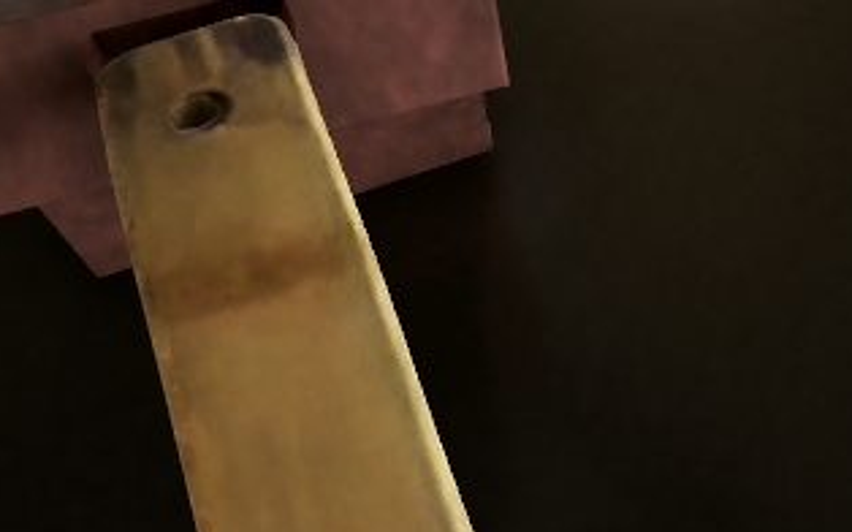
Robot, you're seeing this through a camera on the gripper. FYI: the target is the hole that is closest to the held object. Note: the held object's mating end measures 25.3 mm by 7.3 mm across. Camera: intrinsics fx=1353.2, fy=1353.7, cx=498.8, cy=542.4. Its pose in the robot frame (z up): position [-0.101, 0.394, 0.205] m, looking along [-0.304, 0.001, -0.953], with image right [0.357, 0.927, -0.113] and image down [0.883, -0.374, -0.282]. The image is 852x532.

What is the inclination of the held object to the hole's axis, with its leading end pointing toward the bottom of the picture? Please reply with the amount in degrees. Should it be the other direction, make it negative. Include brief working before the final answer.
Leading end at (192, 47)
50 mm back along its center line: (270, 320)
If it were straight, that would be at (217, 190)
The difference has a component of 145.0 px toward the bottom of the picture
At about 9.45 px/mm, that's 145.0 / 9.45 = 15.3 mm
Its tail end leans asin(15.3 / 50) = 18° that way, so its leading end points toward the top of the picture
Final answer: -18

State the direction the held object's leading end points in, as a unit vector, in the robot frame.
[-0.96, 0.02, -0.28]

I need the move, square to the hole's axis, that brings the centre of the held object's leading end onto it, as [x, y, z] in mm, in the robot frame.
[0.2, -0.2, -0.4]

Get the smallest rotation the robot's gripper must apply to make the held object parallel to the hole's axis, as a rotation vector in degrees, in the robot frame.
[-1, -18, 1]

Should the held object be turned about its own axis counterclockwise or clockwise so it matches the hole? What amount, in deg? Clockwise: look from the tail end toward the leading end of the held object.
Clockwise, 3 deg

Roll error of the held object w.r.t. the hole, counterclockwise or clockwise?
Counterclockwise

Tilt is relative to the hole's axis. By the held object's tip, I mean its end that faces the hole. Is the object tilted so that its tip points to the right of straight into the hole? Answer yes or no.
no

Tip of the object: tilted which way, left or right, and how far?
4° to the left

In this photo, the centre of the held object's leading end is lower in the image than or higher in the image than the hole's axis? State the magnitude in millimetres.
Higher, 0.5 mm
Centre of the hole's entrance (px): (191, 45)
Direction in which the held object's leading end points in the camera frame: [-0.29, -0.77, 0.56]
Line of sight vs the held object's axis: 33 deg

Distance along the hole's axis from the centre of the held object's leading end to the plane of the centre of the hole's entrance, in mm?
Can't tell exactly when looking along the axis: about 0 to 11 mm. A look from the side would help.
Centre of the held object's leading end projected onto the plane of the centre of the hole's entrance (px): (191, 41)
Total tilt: 18 deg
